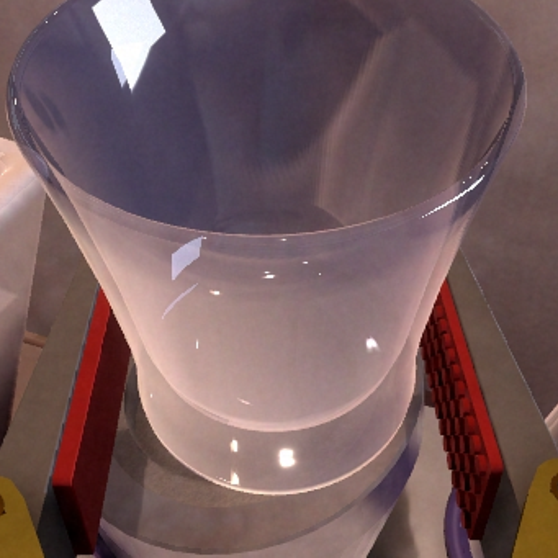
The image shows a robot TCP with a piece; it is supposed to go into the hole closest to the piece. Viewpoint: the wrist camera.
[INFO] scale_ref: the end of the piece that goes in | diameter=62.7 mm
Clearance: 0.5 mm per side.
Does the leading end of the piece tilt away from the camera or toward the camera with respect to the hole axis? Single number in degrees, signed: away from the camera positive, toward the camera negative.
+8
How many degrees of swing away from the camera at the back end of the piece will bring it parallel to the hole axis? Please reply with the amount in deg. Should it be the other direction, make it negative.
+8
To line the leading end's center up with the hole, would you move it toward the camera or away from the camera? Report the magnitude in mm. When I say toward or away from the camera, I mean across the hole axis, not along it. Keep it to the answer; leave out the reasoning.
away, 20 mm
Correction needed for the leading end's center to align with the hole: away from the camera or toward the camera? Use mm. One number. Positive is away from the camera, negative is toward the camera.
+20
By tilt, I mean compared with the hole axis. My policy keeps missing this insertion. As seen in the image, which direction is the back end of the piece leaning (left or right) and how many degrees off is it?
Right, 6 degrees
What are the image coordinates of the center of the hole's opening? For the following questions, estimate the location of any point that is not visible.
(240, 376)
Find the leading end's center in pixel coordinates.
(276, 367)
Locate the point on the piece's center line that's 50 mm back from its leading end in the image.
(273, 216)
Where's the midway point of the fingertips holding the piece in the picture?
(274, 272)
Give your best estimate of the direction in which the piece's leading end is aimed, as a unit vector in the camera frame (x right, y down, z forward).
[-0.02, 0.67, 0.74]
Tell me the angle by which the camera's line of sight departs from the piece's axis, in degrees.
33 degrees
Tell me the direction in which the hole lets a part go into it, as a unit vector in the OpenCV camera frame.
[0.12, 0.74, 0.66]
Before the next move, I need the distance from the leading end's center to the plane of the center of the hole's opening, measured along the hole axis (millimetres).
23 mm
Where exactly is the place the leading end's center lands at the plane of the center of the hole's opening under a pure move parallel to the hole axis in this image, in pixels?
(290, 425)
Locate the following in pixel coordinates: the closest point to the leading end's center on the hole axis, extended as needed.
(223, 318)
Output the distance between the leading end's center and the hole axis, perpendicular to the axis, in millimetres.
22 mm
